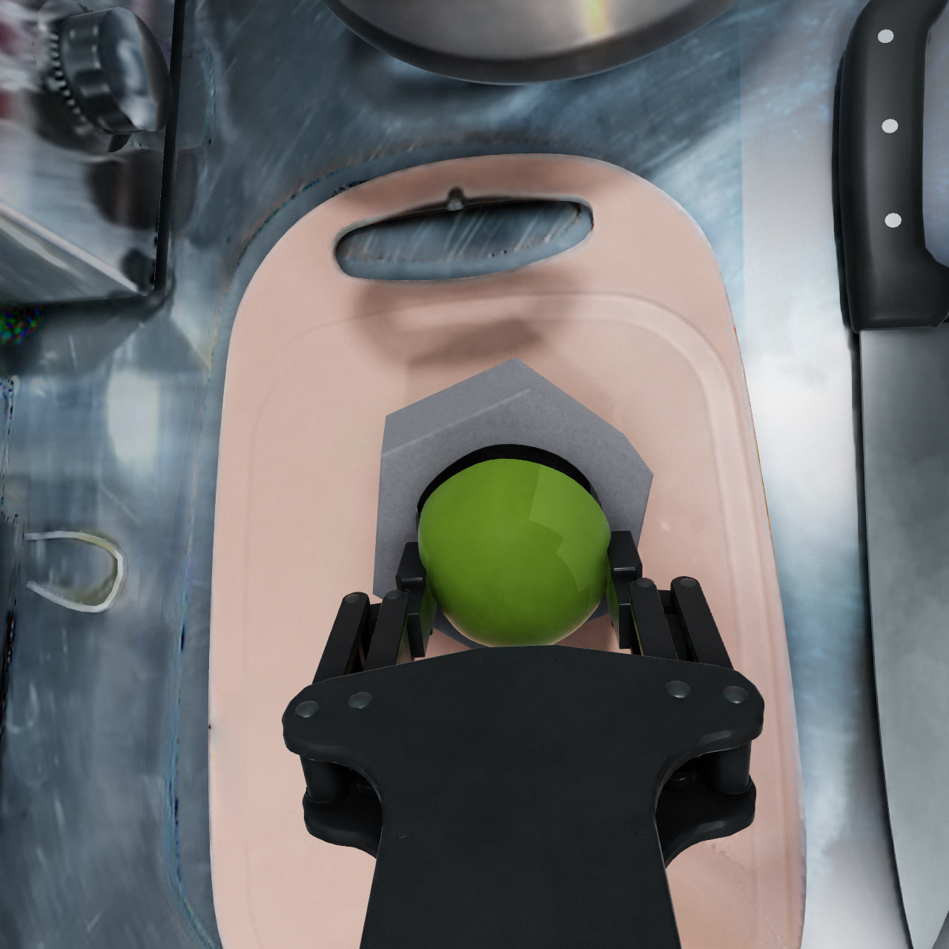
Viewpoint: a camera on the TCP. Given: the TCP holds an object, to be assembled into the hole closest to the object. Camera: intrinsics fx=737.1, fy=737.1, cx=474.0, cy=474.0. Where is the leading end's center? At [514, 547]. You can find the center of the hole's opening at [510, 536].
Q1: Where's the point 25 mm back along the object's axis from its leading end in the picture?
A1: [508, 603]
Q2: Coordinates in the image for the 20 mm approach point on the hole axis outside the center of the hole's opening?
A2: [519, 572]
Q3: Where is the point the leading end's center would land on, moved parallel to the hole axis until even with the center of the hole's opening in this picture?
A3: [512, 537]
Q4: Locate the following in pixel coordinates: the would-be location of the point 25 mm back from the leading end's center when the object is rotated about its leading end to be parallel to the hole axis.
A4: [526, 596]
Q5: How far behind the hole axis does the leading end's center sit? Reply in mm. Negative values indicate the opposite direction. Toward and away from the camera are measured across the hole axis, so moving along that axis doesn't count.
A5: 1
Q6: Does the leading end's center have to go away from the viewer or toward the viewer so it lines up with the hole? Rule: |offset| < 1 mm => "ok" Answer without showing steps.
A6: ok
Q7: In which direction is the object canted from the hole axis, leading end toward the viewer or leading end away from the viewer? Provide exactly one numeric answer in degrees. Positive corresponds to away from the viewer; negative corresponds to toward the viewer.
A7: -2.6
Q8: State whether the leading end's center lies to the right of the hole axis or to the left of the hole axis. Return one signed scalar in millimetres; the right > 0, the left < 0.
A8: 0
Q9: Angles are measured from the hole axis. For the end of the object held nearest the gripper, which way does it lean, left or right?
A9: left
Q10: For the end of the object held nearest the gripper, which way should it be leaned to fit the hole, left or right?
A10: right
